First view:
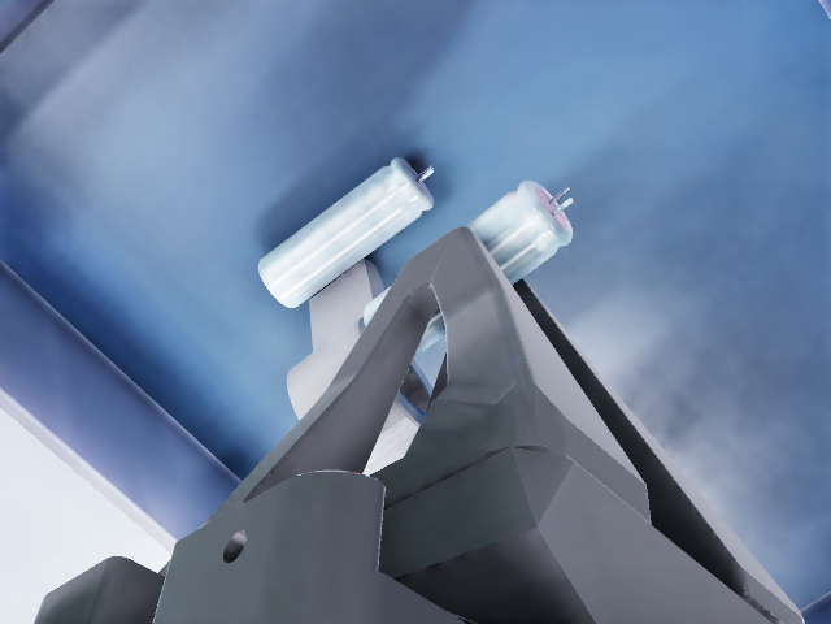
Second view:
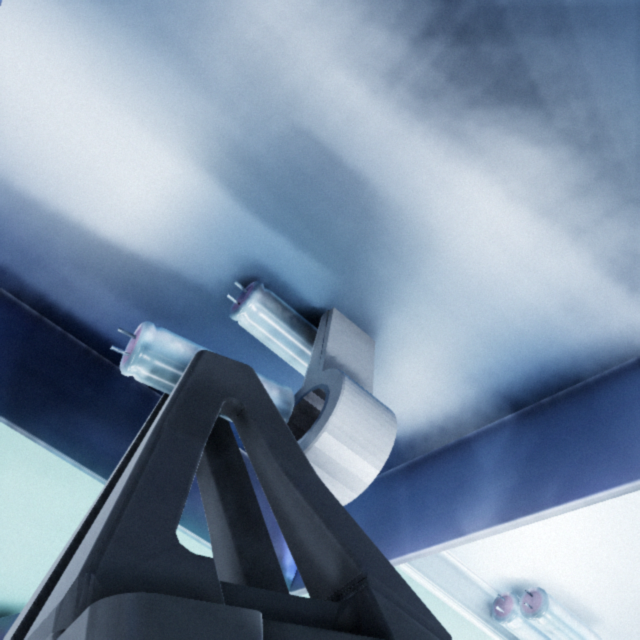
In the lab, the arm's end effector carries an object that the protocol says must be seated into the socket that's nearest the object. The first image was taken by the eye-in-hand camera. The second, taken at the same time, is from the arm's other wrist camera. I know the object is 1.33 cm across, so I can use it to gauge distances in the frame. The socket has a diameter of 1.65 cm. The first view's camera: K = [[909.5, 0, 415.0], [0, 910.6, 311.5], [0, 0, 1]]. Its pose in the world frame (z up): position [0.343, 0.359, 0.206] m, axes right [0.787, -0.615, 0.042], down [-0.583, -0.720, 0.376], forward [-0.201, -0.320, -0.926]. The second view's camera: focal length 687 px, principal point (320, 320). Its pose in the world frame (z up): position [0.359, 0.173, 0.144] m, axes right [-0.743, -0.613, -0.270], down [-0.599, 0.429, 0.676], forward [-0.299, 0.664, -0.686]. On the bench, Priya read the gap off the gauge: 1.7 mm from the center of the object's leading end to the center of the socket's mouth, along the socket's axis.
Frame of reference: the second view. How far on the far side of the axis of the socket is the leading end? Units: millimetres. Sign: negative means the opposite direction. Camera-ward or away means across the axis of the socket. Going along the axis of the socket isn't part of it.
8.5

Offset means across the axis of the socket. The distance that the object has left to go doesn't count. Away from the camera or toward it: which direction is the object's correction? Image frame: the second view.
Toward the camera.

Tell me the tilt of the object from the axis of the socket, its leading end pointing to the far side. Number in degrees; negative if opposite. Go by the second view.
3

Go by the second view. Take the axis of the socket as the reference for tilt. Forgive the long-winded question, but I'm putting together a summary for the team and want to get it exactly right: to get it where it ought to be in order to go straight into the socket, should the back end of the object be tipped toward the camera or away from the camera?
Away

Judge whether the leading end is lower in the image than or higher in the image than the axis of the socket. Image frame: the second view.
Lower

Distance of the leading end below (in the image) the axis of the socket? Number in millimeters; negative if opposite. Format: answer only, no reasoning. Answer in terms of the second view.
2.4
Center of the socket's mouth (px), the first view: (405, 377)
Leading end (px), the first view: (385, 334)
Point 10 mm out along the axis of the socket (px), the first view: (446, 347)
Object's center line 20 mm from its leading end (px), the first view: (463, 275)
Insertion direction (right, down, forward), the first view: [-0.79, 0.58, 0.20]
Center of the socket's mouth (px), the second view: (302, 417)
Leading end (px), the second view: (281, 413)
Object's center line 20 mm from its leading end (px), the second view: (210, 381)
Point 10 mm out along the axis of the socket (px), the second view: (270, 393)
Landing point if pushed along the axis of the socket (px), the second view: (286, 417)
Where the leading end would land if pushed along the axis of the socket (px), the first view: (378, 339)

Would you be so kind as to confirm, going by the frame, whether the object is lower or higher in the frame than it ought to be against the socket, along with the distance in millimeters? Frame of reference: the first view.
Higher, 8.9 mm
